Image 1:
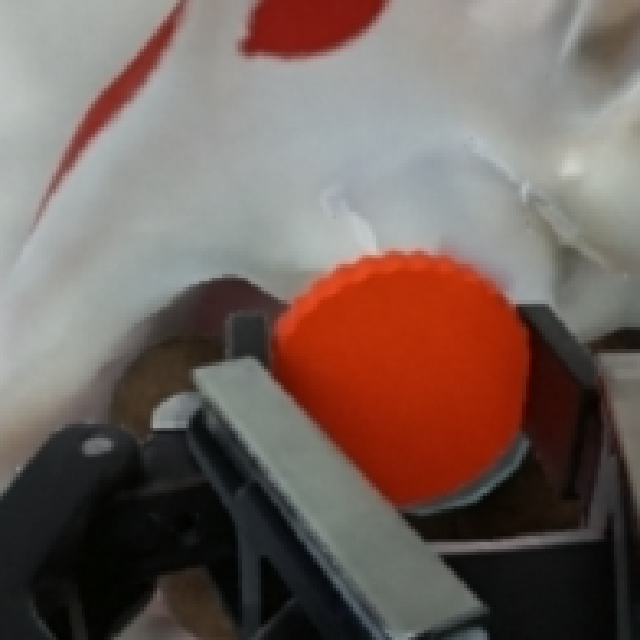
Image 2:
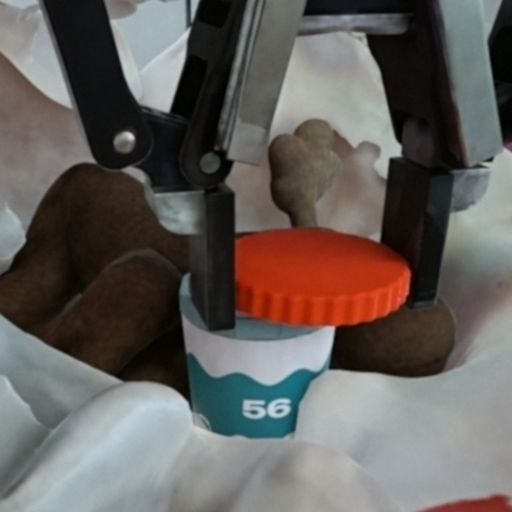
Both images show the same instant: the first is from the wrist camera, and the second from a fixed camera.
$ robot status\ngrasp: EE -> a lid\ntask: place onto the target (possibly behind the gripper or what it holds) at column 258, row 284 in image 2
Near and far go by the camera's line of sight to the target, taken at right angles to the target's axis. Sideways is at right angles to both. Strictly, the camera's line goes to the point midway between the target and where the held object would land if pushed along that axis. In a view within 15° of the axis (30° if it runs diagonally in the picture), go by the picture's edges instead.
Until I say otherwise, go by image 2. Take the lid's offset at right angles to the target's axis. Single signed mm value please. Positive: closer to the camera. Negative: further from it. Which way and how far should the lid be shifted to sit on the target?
-9.4

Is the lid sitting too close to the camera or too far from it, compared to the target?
Too close

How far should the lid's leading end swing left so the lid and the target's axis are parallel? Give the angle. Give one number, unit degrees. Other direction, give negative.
0

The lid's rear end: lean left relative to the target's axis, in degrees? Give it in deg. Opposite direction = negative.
0
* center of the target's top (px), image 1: (434, 422)
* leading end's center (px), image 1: (396, 376)
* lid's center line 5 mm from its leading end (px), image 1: (400, 388)
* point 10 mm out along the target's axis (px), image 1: (446, 448)
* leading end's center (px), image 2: (307, 286)
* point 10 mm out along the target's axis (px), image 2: (259, 252)
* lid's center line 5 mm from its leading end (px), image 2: (308, 268)
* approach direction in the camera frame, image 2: [0.03, 0.90, 0.44]
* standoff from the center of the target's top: 4.2 mm
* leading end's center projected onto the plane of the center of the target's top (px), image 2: (307, 300)
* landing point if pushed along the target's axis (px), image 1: (391, 366)

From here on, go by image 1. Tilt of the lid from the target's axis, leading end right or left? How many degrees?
right, 1 degree

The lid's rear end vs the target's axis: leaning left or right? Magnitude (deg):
left, 1 degree
